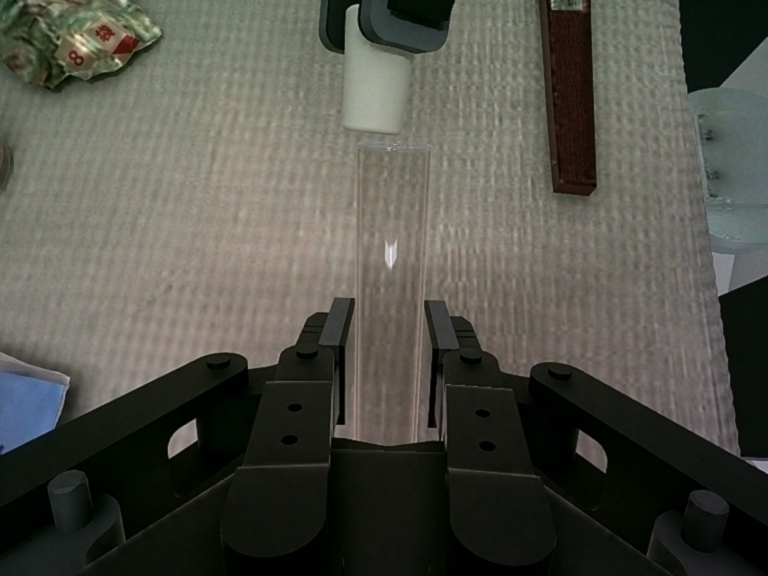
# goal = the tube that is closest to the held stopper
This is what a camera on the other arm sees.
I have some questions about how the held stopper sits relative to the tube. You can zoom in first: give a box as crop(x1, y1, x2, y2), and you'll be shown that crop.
crop(270, 0, 480, 210)
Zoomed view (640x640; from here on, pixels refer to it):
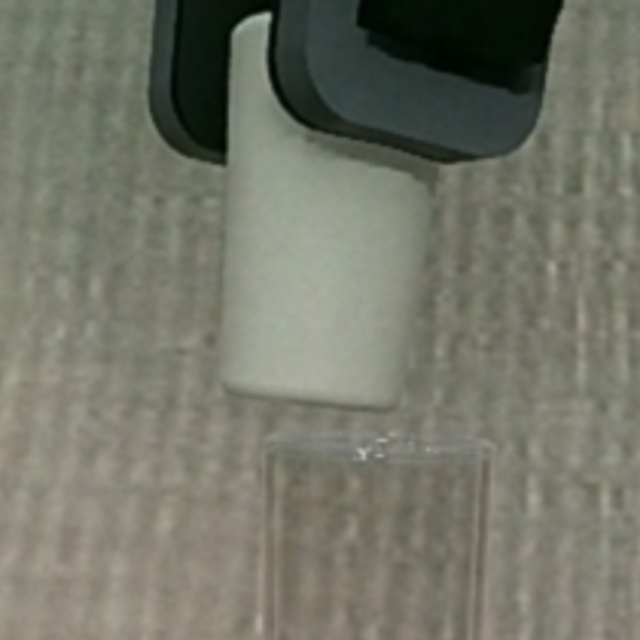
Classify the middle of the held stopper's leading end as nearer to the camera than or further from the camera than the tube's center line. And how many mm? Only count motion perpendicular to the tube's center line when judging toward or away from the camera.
Hard to tell from this view: somewhere between 6 mm nearer and 10 mm further. A closer look or another angle would help.
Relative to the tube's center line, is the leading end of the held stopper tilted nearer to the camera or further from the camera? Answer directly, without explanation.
nearer
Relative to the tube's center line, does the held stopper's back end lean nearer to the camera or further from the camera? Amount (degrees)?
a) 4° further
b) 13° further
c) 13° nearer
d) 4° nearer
a
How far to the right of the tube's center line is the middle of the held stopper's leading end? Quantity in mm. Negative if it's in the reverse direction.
-6
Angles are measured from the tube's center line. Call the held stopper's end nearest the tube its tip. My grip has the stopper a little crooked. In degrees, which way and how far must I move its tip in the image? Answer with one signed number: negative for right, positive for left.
-5°
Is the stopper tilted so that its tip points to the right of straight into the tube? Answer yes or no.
no
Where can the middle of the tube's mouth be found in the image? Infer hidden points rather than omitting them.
(379, 439)
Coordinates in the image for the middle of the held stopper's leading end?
(309, 405)
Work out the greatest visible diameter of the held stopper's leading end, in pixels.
182
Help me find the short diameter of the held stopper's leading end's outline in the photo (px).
4
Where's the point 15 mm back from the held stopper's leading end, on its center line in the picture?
(326, 227)
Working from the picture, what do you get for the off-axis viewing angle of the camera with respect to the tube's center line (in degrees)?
86
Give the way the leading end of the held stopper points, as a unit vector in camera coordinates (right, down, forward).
[-0.11, 0.96, 0.26]
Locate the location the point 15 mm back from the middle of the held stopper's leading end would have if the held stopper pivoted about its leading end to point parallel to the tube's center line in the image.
(312, 225)
